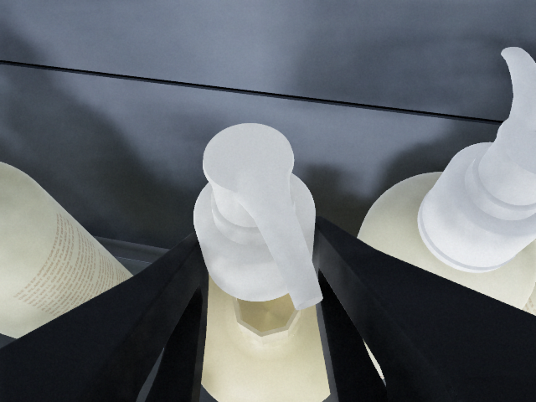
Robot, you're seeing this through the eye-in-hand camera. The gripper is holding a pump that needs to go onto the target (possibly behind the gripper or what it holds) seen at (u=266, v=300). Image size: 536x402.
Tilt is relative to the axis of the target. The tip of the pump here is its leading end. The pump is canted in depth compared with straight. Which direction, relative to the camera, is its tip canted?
Toward the camera
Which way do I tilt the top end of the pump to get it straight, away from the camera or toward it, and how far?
Toward the camera, 7 degrees
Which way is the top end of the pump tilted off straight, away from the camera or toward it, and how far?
Away from the camera, 7 degrees
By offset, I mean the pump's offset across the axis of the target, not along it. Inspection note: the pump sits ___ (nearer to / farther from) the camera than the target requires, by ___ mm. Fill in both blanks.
Farther from, 5 mm
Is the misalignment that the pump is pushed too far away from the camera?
Yes
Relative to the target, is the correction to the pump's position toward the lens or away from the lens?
Toward the lens
